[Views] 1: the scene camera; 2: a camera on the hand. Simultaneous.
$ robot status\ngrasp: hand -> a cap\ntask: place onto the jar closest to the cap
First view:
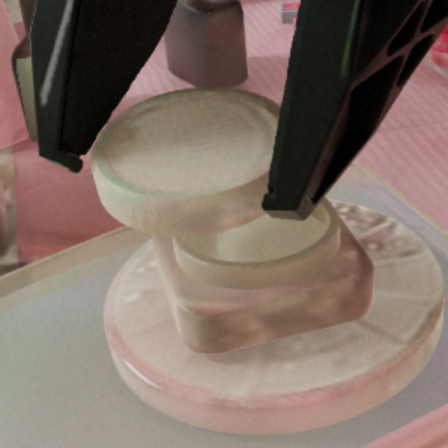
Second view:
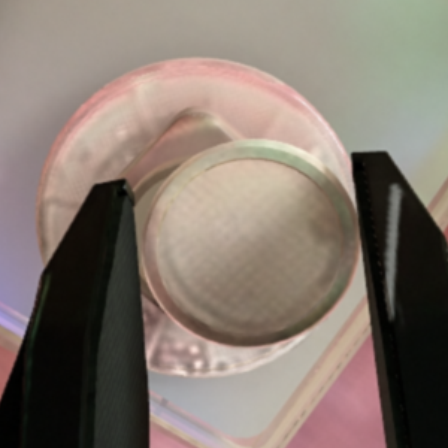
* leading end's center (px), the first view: (198, 171)
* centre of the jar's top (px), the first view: (254, 222)
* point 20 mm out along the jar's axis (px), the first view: (242, 104)
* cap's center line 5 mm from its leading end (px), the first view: (194, 145)
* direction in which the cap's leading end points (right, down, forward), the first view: [0.01, 0.58, 0.81]
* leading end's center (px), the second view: (251, 240)
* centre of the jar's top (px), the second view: (198, 235)
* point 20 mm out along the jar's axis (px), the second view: (197, 281)
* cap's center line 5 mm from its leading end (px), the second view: (249, 246)
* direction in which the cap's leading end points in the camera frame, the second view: [0.12, -0.14, 0.98]
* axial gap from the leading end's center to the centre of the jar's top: 8.7 mm
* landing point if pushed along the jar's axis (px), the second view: (248, 223)
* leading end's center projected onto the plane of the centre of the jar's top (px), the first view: (205, 219)
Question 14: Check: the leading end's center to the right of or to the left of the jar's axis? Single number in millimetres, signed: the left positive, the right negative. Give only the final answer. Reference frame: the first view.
7.7
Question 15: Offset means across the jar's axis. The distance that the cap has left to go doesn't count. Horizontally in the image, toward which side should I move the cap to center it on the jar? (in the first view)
The right.
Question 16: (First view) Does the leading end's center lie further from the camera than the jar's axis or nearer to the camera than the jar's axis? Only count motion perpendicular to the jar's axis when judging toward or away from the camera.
further
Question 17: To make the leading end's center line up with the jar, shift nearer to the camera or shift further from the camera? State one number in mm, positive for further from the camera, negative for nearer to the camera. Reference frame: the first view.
-3.1
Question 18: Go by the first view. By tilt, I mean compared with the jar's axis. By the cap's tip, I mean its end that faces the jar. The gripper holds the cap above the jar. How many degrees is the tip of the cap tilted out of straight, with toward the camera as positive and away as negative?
-10°
